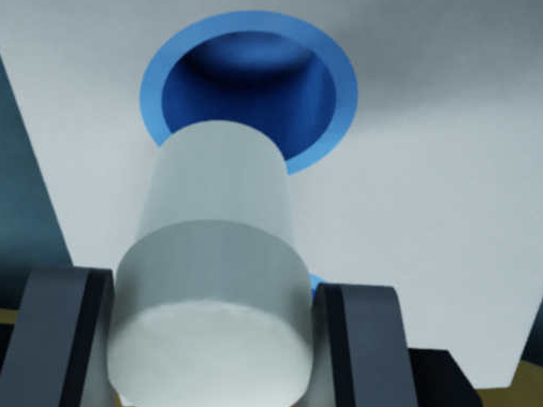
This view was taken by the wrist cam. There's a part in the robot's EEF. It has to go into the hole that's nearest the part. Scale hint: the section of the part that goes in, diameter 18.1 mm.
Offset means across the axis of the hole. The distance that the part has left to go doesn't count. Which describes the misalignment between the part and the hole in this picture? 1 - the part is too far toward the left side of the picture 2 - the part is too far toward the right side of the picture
1
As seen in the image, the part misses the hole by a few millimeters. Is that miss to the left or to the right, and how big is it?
To the left, 3.9 mm
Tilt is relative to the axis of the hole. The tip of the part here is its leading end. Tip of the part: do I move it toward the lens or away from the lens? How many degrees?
Toward the lens, 4°
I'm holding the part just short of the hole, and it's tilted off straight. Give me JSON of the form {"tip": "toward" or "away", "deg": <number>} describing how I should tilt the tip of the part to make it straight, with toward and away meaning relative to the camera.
{"tip": "toward", "deg": 4}
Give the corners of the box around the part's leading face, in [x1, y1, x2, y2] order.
[152, 116, 287, 219]
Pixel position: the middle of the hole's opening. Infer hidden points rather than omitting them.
[248, 105]
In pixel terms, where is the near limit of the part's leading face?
[217, 116]
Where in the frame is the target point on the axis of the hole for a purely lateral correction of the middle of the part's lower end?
[251, 154]
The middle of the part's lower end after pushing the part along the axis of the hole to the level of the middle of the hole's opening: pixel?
[219, 121]
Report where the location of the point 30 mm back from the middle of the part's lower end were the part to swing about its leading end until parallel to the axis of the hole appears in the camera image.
[221, 384]
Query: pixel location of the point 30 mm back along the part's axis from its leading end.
[208, 373]
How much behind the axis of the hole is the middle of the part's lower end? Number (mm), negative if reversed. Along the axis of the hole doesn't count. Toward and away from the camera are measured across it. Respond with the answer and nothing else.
+2.6
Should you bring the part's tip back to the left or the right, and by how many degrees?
The left, 2°
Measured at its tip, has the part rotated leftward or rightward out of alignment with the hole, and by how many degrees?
Rightward, 2°
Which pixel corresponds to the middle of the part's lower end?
[219, 171]
